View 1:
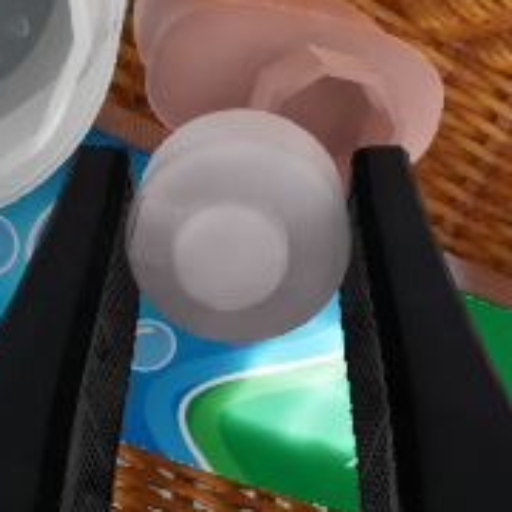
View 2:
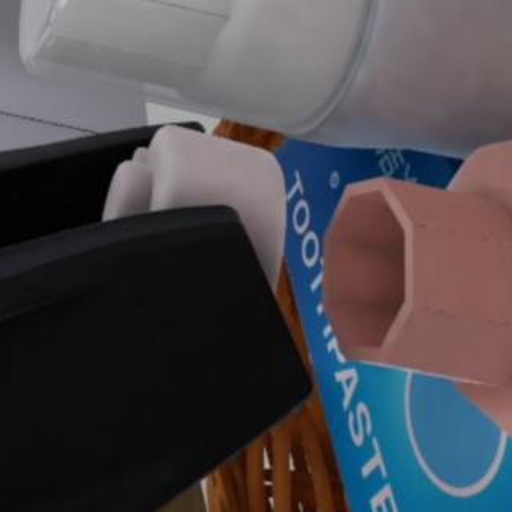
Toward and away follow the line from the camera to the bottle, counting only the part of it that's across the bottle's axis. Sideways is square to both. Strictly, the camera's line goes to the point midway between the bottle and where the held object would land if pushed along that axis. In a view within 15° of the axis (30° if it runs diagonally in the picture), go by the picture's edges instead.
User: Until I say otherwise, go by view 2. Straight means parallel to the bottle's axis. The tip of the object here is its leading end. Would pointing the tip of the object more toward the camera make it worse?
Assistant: Yes
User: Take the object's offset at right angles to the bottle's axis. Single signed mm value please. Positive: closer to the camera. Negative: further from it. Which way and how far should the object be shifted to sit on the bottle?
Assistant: 14.3
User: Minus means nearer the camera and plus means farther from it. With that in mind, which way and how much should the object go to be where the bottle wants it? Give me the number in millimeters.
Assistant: -14.3 mm
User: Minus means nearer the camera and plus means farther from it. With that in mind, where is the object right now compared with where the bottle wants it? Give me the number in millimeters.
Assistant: +14.3 mm
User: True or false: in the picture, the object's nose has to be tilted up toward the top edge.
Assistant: True
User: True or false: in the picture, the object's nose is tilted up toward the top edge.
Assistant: False
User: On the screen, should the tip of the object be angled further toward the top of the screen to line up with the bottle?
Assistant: Yes
